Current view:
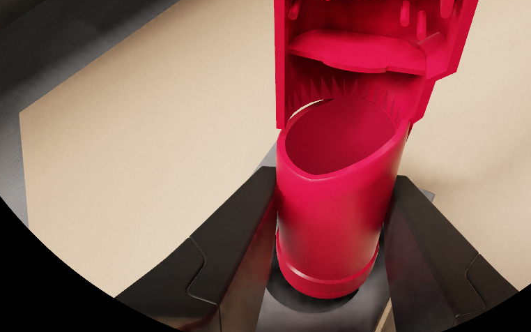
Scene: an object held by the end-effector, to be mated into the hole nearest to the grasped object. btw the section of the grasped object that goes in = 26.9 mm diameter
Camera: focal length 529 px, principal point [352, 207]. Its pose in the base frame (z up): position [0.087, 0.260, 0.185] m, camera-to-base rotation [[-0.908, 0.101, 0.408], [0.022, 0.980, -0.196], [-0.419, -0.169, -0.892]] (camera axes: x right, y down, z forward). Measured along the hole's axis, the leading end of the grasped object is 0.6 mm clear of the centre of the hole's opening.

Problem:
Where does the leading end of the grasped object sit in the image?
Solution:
[325, 256]

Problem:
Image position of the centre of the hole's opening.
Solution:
[313, 264]

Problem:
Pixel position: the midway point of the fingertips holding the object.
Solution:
[326, 188]

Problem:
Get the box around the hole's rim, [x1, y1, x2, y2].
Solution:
[260, 221, 365, 313]

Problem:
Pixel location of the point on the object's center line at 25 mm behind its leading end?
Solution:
[332, 203]

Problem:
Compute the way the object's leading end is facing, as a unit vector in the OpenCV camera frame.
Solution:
[-0.10, 0.59, 0.80]

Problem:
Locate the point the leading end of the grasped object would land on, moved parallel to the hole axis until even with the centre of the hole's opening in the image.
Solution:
[325, 257]

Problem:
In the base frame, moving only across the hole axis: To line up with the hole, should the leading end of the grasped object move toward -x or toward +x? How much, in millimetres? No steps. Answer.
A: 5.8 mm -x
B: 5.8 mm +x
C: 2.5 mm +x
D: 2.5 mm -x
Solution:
C

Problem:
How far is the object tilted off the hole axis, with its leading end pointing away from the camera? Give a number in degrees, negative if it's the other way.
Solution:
0

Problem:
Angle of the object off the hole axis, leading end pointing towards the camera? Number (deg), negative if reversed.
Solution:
0

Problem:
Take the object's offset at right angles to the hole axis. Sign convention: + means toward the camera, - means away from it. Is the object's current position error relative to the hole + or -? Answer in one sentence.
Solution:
The error is -.

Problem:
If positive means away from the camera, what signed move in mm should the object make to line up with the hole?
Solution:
-2.3 mm

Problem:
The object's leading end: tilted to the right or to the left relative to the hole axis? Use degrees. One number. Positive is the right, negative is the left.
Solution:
-1

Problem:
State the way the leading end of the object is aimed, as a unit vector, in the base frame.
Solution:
[0.48, 0.41, -0.77]

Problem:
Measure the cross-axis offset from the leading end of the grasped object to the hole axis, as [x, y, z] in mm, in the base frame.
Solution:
[2.5, 1.9, 2.4]

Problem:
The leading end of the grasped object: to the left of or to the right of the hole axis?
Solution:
Right

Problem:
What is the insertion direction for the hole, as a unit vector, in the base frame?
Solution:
[0.46, 0.41, -0.79]

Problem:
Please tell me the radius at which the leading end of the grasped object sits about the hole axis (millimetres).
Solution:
4.0
